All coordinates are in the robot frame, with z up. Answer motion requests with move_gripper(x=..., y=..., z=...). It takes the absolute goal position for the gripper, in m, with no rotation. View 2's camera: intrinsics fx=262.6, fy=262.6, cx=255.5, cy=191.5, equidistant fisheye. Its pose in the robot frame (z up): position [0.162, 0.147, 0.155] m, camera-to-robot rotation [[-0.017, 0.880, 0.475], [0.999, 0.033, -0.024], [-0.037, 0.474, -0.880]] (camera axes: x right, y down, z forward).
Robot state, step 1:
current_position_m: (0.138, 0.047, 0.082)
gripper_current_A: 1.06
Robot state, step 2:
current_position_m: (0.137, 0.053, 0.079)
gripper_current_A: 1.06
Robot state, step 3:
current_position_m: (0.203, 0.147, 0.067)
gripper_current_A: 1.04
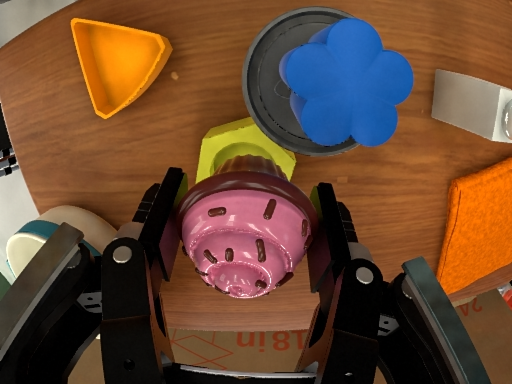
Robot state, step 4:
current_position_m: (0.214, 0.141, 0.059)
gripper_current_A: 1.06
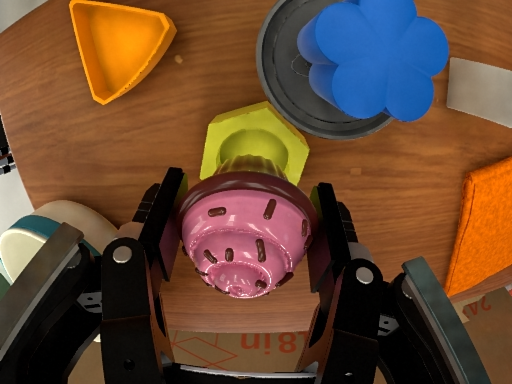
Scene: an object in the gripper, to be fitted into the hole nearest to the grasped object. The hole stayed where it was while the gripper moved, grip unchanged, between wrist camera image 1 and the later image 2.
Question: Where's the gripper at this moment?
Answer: (0.214, 0.141, 0.059)
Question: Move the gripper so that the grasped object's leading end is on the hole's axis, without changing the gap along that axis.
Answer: move_gripper(x=0.216, y=0.141, z=0.059)
